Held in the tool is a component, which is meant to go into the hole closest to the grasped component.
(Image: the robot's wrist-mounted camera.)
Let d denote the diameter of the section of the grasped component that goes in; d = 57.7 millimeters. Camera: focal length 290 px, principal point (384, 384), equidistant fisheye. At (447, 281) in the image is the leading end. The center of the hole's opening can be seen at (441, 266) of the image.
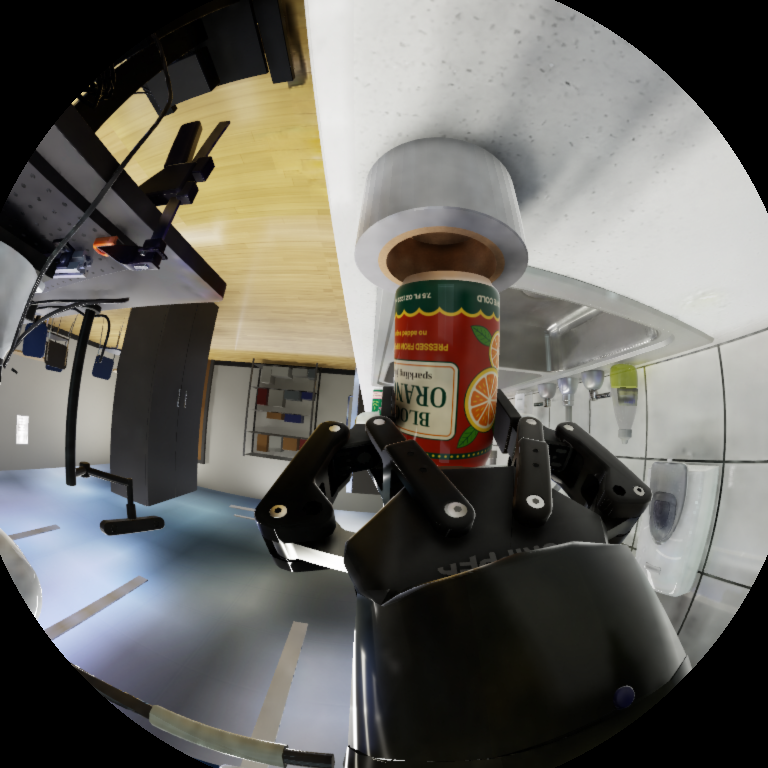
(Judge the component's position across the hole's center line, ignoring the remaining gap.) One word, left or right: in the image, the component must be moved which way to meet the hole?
left

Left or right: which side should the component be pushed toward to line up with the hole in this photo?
left

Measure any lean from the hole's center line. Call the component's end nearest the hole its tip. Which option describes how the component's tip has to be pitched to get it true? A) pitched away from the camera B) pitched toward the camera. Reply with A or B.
A

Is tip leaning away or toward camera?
toward

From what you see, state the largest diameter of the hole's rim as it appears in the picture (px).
110 px

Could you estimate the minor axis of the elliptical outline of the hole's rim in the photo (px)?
59 px

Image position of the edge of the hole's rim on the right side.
(496, 268)

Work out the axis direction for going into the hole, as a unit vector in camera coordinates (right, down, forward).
[0.07, -0.99, 0.15]

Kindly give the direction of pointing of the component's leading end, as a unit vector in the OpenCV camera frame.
[0.02, -0.99, -0.12]

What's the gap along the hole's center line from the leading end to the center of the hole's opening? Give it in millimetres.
10.0 mm

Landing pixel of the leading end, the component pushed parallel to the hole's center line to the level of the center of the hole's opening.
(447, 266)
